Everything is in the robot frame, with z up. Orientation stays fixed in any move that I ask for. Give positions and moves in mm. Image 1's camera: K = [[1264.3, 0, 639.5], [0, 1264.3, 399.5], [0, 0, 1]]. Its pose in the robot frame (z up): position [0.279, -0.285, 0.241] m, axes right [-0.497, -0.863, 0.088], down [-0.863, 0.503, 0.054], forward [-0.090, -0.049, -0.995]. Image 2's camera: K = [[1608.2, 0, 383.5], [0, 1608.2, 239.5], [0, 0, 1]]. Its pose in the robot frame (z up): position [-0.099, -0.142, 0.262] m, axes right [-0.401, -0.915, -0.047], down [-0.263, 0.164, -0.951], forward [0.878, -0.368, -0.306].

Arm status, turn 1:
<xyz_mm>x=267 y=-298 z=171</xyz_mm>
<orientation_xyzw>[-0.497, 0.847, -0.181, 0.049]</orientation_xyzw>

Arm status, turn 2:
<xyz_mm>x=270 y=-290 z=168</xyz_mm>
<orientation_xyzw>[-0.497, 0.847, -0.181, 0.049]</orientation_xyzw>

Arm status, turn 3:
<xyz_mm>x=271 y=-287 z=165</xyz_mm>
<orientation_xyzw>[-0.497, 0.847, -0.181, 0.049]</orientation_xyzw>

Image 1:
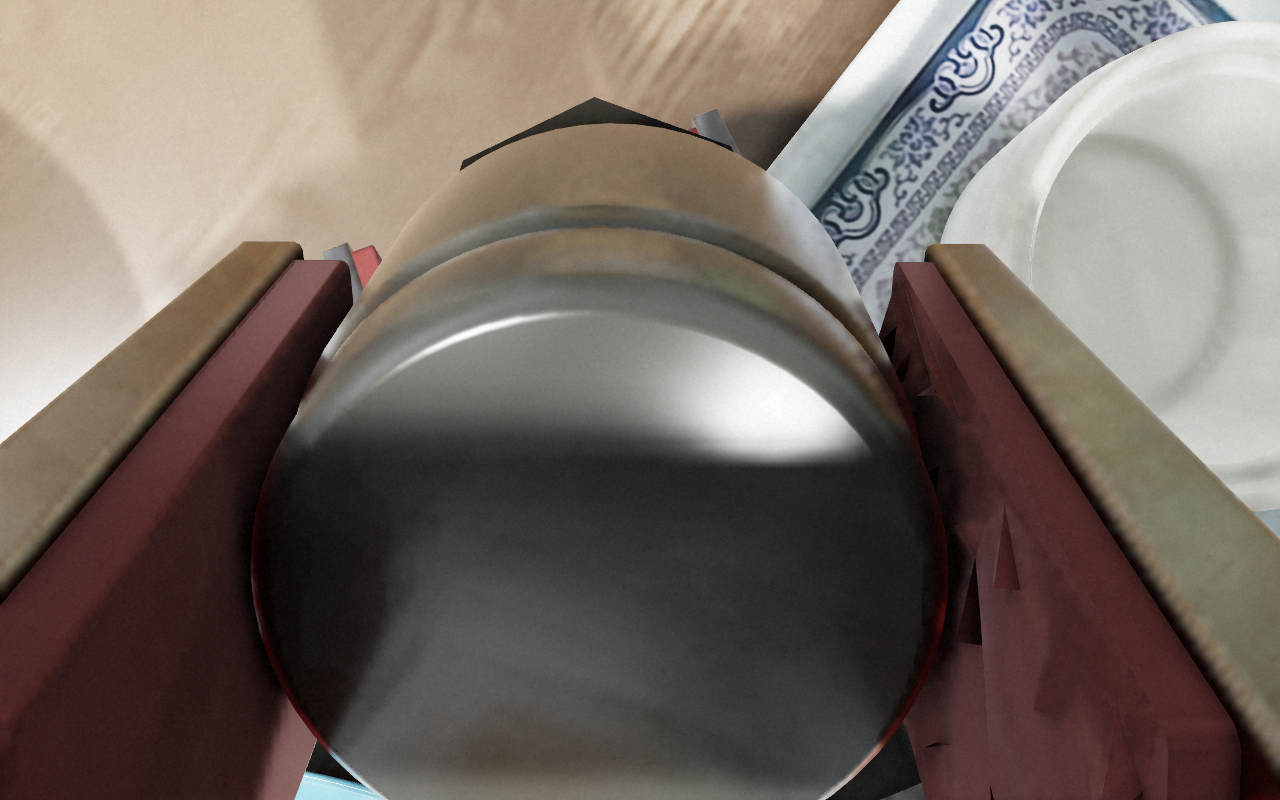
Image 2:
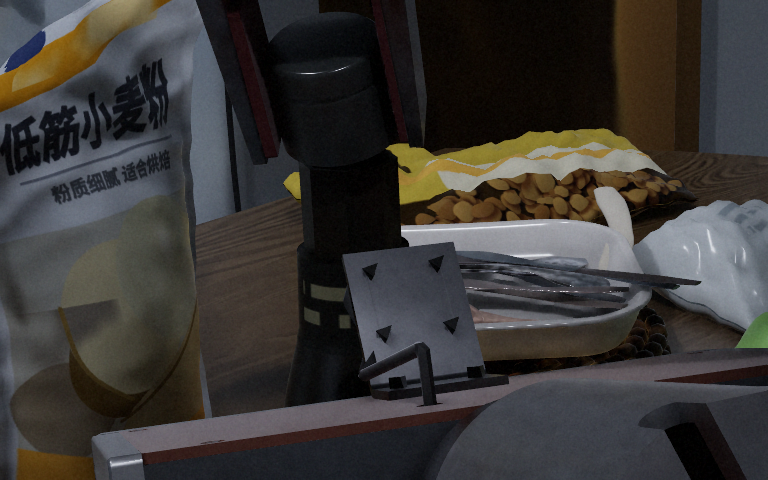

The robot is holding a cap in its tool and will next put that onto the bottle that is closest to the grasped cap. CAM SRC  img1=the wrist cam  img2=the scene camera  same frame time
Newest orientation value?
[-0.497, 0.847, -0.181, 0.049]

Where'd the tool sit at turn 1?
x=267 y=-298 z=171

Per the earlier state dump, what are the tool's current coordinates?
x=271 y=-287 z=165

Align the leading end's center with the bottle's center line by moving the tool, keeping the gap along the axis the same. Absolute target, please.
x=276 y=-290 z=165

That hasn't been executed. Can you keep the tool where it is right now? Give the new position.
x=271 y=-287 z=165
